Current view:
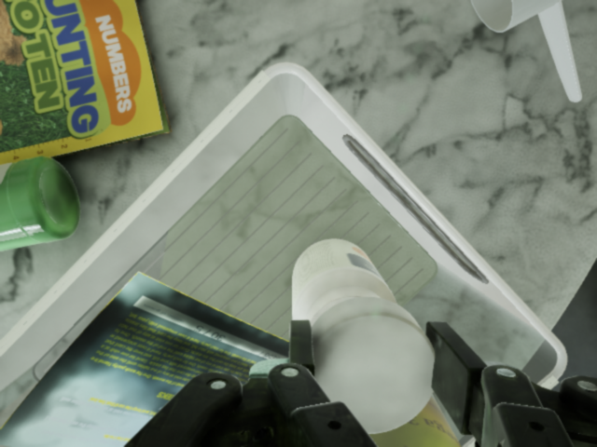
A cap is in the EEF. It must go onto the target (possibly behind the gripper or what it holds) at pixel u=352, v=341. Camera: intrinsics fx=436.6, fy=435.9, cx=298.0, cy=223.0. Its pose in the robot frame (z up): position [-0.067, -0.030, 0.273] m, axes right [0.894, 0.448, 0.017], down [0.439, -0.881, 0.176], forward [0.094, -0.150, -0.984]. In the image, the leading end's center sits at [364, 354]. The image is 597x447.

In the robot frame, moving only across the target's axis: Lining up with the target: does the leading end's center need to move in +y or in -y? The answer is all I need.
-y
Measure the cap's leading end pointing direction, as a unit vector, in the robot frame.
[-0.01, 0.01, -1.00]
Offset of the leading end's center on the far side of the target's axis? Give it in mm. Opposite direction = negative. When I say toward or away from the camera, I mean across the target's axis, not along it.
-3.6
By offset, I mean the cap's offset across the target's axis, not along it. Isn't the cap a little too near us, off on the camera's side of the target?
Yes
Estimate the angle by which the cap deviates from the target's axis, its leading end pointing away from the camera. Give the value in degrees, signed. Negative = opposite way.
-0.8
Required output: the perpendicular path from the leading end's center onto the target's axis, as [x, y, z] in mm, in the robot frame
[0.5, -4.6, 0.0]
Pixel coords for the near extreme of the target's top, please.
[338, 298]
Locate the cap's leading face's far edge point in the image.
[381, 406]
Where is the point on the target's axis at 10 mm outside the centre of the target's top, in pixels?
[355, 351]
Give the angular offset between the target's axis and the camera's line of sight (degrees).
26.4 deg
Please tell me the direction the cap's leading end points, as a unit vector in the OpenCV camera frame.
[-0.03, -0.19, 0.98]
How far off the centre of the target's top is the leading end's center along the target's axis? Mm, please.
20.7 mm
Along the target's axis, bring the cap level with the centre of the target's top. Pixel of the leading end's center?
[356, 331]
